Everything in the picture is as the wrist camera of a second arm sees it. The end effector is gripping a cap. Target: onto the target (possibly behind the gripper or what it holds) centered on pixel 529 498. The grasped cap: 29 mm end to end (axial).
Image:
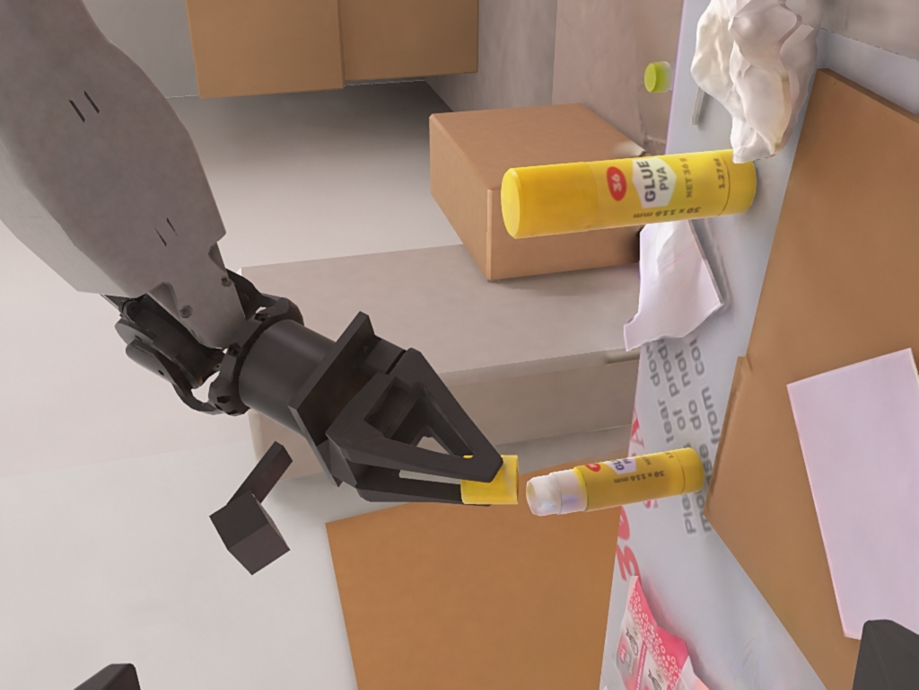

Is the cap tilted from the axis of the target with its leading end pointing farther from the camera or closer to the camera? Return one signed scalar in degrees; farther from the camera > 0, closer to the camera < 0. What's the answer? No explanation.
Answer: -18

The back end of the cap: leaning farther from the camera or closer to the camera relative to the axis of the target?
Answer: Farther

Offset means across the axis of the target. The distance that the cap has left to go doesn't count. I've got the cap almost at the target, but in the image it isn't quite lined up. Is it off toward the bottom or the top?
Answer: top

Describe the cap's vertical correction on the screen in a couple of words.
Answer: Move it down

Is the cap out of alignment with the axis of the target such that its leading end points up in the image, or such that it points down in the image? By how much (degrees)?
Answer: Down, 10 deg

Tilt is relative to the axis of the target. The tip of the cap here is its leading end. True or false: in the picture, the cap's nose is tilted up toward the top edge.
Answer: False

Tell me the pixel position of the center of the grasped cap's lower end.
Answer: (517, 479)

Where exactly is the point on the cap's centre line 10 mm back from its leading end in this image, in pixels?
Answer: (498, 479)

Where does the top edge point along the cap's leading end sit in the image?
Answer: (517, 455)

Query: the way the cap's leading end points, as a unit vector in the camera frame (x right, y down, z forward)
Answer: [0.99, -0.02, -0.11]

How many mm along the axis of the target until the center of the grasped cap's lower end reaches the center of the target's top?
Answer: 5 mm

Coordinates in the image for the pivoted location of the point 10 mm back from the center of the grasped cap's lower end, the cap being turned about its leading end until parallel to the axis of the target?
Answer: (499, 482)

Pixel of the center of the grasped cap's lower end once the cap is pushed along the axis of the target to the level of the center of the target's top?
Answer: (526, 478)

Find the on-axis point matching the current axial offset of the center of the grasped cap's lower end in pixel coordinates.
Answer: (519, 499)

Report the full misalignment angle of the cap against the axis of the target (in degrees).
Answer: 20 deg

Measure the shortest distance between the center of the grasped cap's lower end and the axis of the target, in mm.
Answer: 11 mm
